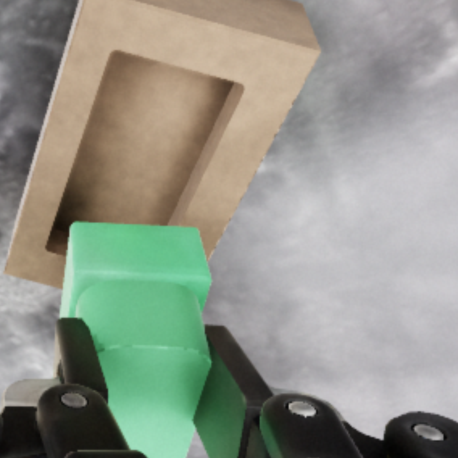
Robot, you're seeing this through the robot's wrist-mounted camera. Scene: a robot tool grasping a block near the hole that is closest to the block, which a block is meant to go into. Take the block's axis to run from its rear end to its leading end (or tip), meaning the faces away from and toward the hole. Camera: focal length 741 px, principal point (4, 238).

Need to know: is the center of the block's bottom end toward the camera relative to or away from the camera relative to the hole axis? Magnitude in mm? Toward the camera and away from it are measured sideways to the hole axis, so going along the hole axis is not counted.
Away, 35 mm

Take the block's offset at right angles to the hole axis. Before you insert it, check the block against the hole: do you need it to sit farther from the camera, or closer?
Closer

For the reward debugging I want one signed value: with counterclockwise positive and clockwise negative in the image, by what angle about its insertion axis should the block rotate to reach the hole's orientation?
-10.0°

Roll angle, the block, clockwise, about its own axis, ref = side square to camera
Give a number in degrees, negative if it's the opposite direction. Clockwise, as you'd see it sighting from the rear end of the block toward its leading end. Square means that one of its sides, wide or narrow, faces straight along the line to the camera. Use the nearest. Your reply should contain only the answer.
12.3

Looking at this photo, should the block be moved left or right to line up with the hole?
It should be moved right.

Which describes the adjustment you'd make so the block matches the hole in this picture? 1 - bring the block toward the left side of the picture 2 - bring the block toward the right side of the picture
2

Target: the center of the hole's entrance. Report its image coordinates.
(134, 176)

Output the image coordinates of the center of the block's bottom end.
(117, 313)

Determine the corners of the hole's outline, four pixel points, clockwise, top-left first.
(111, 48), (247, 85), (153, 279), (44, 250)

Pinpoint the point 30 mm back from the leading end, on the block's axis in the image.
(128, 404)

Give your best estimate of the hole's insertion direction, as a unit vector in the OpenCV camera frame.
[0.15, -0.63, 0.76]

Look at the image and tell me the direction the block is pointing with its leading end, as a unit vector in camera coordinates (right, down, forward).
[0.03, -0.65, 0.76]

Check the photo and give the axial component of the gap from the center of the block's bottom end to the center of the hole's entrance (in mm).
15 mm

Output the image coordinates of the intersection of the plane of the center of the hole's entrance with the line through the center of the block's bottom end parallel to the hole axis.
(119, 275)

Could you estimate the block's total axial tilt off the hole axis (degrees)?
7.1°
